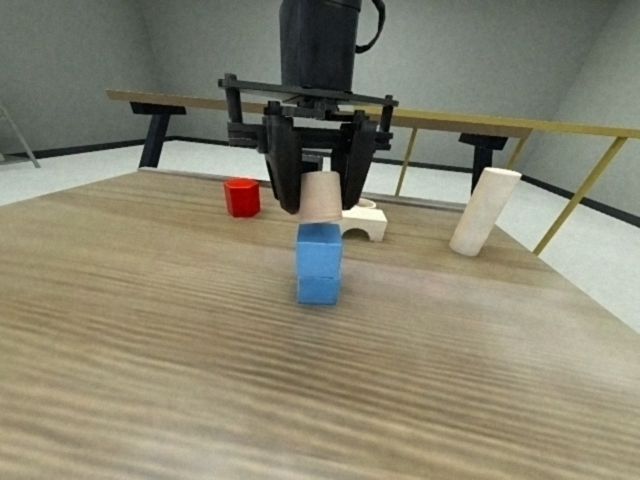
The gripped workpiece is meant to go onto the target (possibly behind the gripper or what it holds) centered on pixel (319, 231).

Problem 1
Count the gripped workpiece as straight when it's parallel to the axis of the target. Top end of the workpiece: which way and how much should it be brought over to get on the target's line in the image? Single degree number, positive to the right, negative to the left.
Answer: 10°
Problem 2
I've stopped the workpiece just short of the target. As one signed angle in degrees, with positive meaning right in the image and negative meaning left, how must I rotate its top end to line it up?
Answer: 10°
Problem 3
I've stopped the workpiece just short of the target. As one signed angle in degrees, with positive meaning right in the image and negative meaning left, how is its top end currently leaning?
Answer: -10°
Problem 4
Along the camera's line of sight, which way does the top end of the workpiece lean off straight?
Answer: Away from the camera
